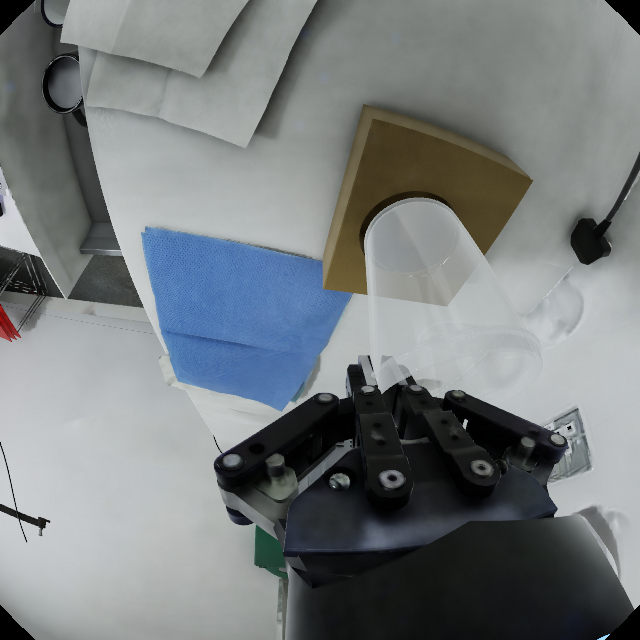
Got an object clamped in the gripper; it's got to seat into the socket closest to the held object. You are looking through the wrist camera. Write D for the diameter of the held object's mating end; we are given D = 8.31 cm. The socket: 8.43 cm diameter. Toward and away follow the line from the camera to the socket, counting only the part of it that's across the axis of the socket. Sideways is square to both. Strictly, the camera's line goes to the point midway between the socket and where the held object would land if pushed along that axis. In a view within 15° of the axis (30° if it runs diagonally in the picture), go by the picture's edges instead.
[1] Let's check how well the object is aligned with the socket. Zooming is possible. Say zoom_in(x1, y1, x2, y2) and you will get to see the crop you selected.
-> zoom_in(210, 140, 550, 480)
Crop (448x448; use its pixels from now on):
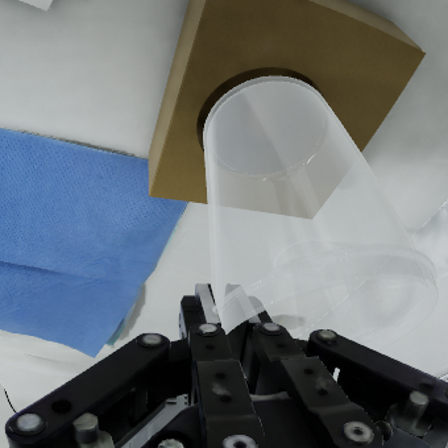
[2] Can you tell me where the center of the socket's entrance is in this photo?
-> [264, 126]
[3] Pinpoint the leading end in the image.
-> [268, 131]
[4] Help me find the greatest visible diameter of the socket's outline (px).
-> 134
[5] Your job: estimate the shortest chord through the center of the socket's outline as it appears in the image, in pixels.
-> 105
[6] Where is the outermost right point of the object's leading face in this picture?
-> [328, 111]
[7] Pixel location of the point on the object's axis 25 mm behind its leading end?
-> [277, 159]
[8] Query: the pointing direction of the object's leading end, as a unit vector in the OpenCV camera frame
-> [0.00, -0.80, 0.60]
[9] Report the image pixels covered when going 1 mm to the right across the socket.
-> 1.6
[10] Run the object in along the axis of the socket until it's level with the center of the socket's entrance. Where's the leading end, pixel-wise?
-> [265, 125]
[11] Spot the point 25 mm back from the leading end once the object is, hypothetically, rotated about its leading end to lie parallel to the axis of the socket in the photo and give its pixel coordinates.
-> [277, 159]
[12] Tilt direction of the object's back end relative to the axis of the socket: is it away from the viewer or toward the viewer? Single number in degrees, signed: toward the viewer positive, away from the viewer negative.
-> 0
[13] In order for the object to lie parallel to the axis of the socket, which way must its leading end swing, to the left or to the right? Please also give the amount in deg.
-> 0 degrees
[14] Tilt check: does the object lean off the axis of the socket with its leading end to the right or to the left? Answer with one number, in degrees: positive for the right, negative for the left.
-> 0
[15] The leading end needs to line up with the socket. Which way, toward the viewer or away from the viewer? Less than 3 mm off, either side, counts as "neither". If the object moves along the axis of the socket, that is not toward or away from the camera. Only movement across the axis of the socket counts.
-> neither
